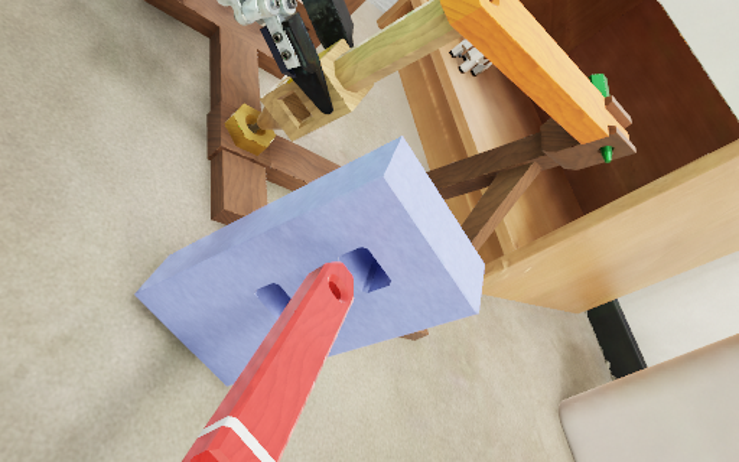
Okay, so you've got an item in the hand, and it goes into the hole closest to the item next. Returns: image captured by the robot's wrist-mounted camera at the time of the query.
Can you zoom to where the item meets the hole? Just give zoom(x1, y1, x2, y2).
zoom(190, 182, 470, 462)
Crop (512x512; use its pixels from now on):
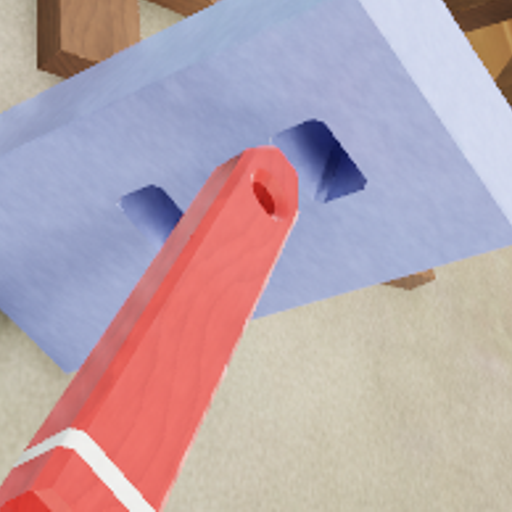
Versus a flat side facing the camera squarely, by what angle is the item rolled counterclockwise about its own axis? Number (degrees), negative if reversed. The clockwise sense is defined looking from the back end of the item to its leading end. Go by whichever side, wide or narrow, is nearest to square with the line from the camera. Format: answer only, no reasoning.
-26
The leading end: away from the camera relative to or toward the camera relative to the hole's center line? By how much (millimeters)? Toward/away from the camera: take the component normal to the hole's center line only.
Toward, 3.3 mm
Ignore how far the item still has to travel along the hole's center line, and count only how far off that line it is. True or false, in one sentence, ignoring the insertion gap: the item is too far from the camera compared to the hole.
False, it is not too far from the camera.
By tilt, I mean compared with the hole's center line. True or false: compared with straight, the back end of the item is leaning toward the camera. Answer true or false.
true
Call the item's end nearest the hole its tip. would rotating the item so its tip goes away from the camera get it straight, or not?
no
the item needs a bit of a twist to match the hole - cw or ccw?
cw
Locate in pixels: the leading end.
(268, 170)
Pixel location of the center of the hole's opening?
(318, 162)
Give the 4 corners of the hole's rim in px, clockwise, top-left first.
(264, 138), (319, 115), (372, 186), (316, 205)
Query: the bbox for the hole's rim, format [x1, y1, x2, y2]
[264, 115, 372, 205]
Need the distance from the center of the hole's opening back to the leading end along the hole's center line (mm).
12.3 mm
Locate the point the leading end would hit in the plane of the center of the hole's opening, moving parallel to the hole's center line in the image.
(284, 136)
